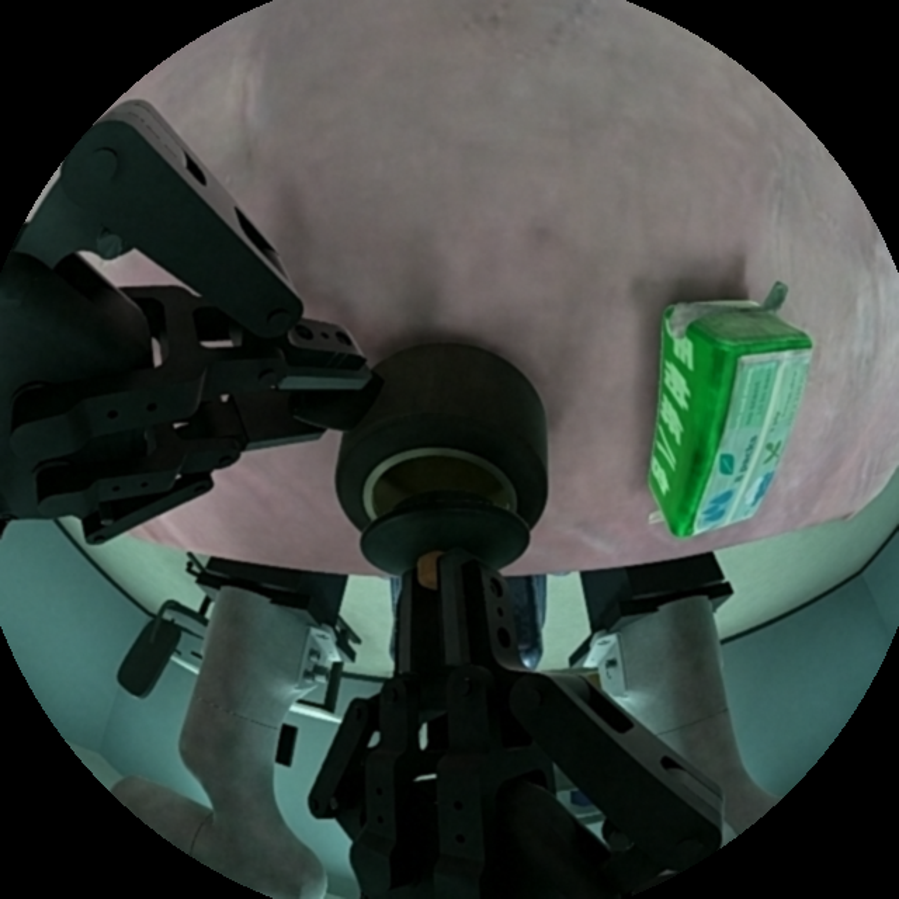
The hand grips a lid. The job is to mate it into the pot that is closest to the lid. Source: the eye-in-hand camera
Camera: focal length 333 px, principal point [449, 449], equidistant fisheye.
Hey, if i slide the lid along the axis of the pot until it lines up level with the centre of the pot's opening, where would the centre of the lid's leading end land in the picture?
[444, 508]
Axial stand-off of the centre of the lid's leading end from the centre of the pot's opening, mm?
6.2 mm
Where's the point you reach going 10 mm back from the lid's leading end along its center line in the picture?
[445, 544]
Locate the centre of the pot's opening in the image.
[439, 509]
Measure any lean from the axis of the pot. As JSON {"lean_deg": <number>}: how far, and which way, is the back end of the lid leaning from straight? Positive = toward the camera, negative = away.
{"lean_deg": -9}
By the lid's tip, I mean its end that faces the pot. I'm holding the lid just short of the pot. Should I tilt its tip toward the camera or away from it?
Away from the camera.
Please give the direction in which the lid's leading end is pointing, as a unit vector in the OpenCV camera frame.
[-0.06, -0.74, 0.67]
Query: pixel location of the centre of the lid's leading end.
[444, 521]
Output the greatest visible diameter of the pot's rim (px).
137
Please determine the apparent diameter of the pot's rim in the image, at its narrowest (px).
92
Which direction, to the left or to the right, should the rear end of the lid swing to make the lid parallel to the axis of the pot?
left
